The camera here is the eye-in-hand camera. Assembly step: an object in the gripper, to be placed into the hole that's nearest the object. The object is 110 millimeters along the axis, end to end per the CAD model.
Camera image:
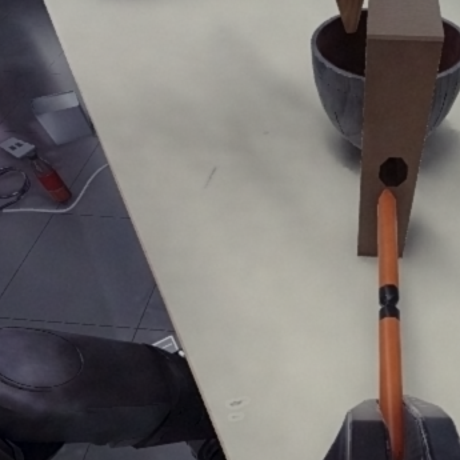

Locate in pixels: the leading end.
(386, 192)
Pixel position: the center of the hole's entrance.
(393, 172)
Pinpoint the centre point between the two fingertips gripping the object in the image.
(389, 408)
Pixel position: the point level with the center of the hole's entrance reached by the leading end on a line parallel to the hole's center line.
(386, 187)
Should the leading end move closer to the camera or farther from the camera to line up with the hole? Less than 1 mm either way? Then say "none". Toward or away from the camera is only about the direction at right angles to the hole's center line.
closer
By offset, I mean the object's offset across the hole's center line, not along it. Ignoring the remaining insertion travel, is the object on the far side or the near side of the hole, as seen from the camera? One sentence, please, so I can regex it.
It is on the far side.
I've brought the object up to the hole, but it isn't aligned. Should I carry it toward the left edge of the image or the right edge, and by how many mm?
The right edge, 3 mm
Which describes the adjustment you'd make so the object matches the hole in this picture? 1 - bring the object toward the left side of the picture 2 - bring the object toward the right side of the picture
2
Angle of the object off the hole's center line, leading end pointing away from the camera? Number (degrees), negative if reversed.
-1
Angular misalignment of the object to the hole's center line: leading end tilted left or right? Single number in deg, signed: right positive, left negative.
0
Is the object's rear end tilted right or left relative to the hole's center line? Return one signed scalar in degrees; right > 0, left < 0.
0
